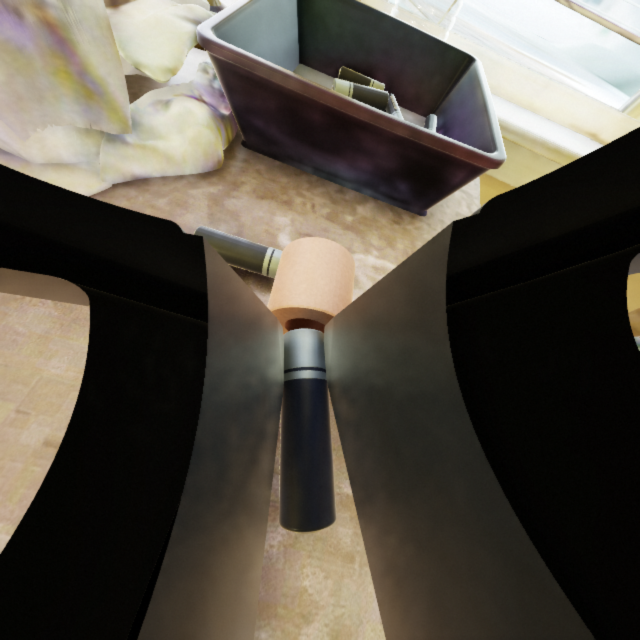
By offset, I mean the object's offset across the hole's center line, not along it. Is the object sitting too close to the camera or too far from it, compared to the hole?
Too close

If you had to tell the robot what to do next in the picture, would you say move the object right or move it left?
I'd say move it right.

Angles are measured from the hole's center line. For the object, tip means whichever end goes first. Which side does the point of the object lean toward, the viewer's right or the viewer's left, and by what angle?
The viewer's left, 11°

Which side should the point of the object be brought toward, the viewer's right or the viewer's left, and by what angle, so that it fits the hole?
The viewer's right, 11°

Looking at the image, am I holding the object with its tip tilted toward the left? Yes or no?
Yes
